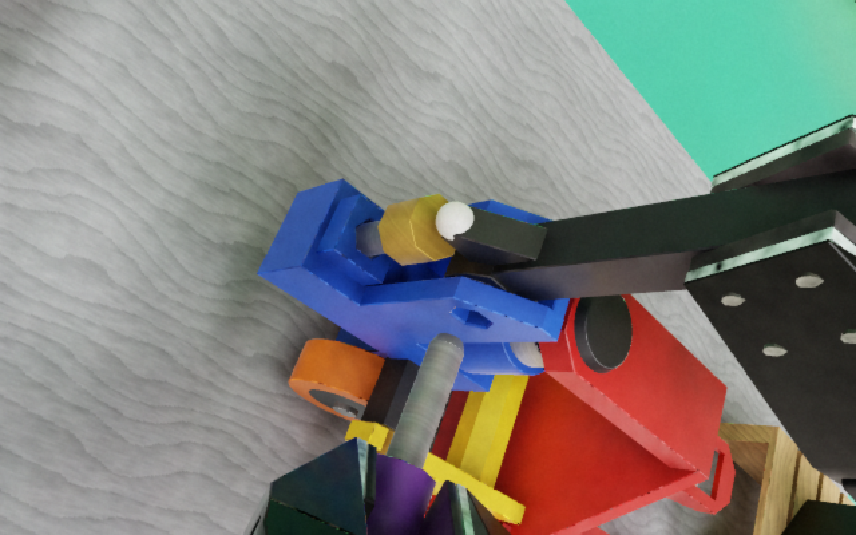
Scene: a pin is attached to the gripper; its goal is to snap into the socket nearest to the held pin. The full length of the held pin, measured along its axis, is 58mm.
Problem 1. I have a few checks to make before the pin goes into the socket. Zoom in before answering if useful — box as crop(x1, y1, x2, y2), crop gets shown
crop(320, 260, 580, 520)
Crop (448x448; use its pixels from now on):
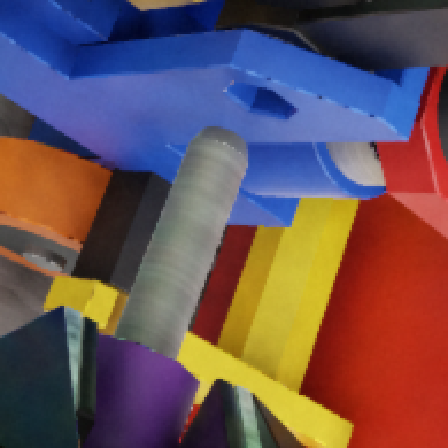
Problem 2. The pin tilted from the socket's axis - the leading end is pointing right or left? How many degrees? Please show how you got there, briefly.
Leading end at (224, 137)
30 mm back along its center line: (140, 357)
If it were straight, that would be at (138, 361)
The difference has a component of 0.9 px right
At about 8.44 px/mm, that's 0.9 / 8.44 = 0.1 mm
Its tail end leans asin(0.1 / 30) = 0° that way
Answer: 0°
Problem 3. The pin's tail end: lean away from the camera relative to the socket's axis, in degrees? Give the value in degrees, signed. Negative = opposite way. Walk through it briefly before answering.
If it were straight, the pin would be seen about 72° from end-on
It's seen about 67° from end-on
Its tail end leans 72 - 67 = 5° toward the camera, so its leading end points away from the camera
Answer: -5
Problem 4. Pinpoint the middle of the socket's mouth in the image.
(260, 100)
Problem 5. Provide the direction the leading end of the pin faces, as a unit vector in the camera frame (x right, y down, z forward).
[0.34, -0.82, 0.46]
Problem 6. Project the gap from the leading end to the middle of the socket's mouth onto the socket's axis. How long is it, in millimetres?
6.6 mm
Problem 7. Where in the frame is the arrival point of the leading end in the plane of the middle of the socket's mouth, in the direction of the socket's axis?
(241, 92)
